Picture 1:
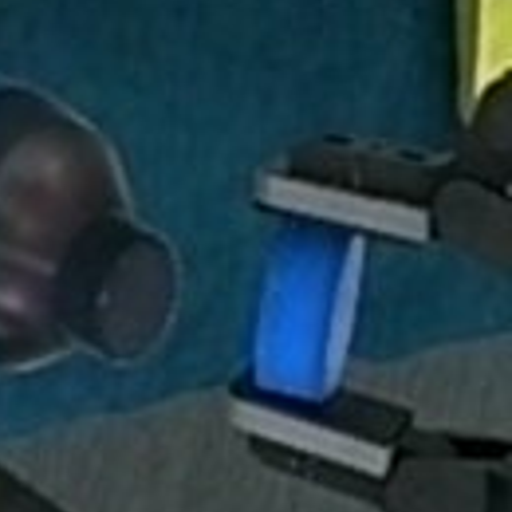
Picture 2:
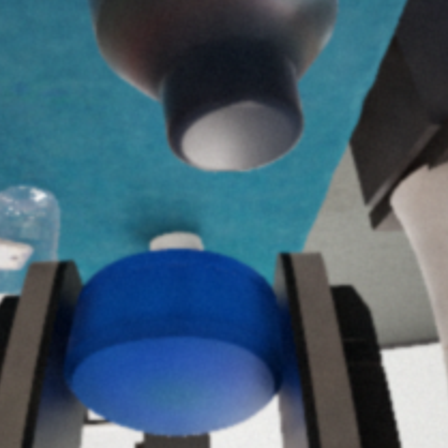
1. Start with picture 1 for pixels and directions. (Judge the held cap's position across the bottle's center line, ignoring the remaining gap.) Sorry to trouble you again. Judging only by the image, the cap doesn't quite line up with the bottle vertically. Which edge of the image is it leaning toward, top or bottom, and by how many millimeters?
Top, 14.3 mm
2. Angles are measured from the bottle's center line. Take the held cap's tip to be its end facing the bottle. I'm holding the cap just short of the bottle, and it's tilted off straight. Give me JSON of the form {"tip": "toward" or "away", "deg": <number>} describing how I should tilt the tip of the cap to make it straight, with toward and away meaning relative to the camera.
{"tip": "away", "deg": 22}
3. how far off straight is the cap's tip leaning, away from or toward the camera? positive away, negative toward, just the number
-22°
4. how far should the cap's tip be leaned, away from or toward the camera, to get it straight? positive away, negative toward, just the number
+22°
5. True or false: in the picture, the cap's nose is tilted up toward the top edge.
False
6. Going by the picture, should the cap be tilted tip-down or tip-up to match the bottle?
tip-up
